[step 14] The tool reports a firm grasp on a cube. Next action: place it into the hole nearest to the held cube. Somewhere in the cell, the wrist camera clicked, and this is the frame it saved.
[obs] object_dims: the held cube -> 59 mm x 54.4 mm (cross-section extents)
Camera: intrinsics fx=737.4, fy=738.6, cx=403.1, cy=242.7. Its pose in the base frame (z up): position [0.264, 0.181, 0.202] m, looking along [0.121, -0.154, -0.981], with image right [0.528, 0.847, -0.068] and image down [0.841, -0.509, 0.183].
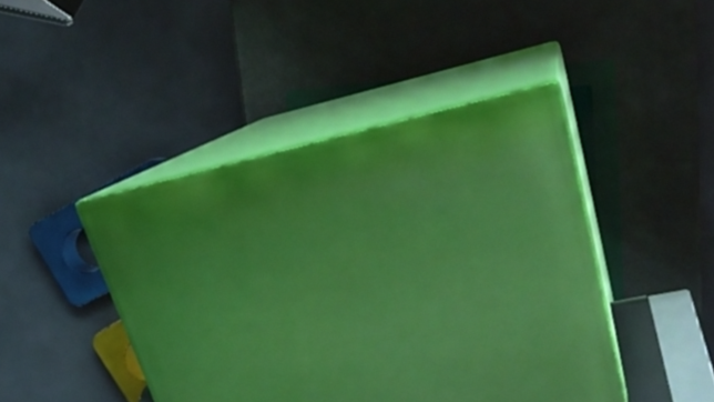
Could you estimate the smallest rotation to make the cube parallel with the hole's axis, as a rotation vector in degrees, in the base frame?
[-11, -3, 0]

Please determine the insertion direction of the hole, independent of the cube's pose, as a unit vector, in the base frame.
[0.00, 0.00, -1.00]

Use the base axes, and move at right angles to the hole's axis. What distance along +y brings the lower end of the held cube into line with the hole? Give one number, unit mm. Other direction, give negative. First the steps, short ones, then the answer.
Move right ≈ 4.2 mm, along [0.53, 0.85, 0.00]
Move toward the bottom of the picture ≈ 4.0 mm, along [0.85, -0.53, 0.00]
y: 4.2 × 0.85 + 4.0 × -0.53 = 1.4 mm
Answer: 1.4

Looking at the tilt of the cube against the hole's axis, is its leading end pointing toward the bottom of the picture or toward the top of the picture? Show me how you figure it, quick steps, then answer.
Leading end at (437, 218)
50 mm back along its center line: (381, 326)
If it were straight, that would be at (428, 276)
The difference has a component of 52.8 px toward the bottom of the picture
At about 7.36 px/mm, that's 52.8 / 7.36 = 7.2 mm
Its tail end leans asin(7.2 / 50) = 8° that way, so its leading end points toward the top of the picture
Answer: up

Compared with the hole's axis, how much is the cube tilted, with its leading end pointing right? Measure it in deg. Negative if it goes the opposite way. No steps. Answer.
7

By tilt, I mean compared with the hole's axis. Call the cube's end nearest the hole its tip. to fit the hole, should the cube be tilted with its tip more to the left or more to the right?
left

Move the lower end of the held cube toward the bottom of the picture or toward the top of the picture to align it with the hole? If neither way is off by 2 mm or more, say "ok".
down

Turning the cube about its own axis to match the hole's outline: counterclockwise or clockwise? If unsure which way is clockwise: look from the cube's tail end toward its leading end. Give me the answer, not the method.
clockwise

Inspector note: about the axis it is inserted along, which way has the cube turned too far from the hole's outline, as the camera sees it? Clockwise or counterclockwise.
counterclockwise

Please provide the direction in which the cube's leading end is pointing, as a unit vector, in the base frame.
[-0.05, 0.18, -0.98]

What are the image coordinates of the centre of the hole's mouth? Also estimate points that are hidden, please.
(458, 225)

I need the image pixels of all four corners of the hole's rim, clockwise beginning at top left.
(309, 109), (591, 83), (603, 338), (336, 355)

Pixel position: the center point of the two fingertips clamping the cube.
(410, 353)

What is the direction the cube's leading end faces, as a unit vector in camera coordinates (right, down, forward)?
[0.19, -0.32, 0.93]

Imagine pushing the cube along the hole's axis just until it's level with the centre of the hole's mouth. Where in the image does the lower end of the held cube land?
(439, 207)
